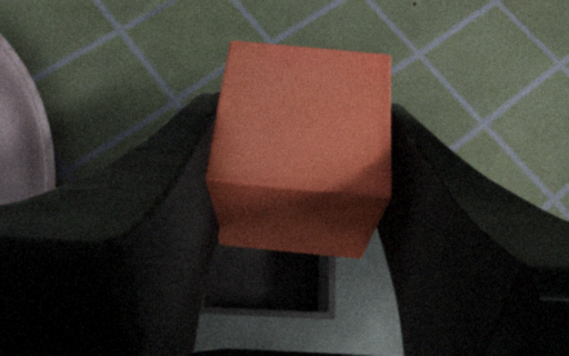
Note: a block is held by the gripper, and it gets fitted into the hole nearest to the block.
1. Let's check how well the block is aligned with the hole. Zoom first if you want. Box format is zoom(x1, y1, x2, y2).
zoom(140, 46, 450, 356)
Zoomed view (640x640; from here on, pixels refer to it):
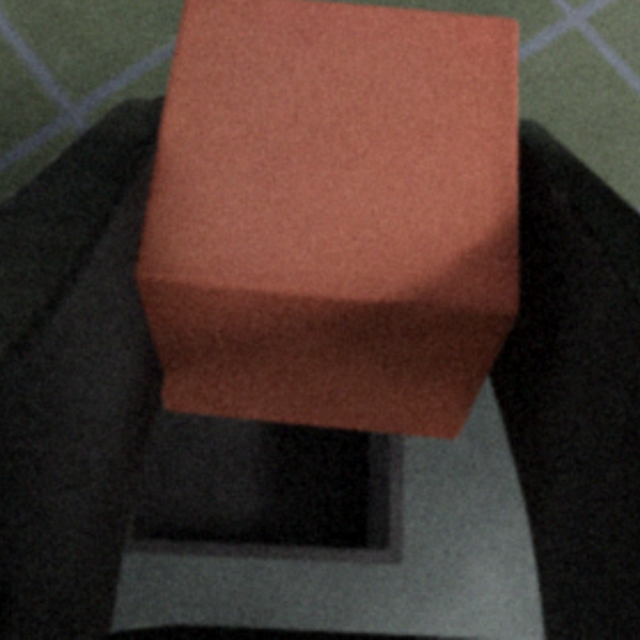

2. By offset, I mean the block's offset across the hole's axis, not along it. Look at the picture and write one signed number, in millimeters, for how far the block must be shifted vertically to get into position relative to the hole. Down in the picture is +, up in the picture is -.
+12 mm

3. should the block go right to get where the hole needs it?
no

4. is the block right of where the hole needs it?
yes

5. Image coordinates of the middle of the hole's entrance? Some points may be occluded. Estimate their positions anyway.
[261, 411]

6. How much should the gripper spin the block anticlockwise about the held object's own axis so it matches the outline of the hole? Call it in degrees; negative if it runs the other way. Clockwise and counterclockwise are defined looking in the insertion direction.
+3.7

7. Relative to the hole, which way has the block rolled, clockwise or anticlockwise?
clockwise

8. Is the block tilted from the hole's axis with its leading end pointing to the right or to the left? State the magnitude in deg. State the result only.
right, 3.0 deg

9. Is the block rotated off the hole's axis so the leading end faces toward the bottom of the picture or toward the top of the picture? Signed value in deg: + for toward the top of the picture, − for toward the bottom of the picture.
-9.4

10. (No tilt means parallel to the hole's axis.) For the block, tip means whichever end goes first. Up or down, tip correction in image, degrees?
Up 9.4°

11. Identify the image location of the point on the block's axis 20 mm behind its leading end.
[331, 215]

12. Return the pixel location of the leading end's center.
[322, 297]

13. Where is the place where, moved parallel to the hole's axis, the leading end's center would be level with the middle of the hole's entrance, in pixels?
[310, 331]

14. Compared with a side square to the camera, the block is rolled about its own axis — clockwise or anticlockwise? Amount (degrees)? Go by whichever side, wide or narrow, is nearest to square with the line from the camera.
anticlockwise, 0.5 deg

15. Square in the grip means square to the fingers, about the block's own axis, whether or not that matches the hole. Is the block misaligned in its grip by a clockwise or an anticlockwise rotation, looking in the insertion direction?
Clockwise

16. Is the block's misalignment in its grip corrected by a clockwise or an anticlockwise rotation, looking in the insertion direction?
Anticlockwise

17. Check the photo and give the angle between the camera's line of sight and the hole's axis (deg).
11.3 deg

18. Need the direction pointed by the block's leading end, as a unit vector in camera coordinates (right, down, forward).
[-0.03, 0.47, 0.88]
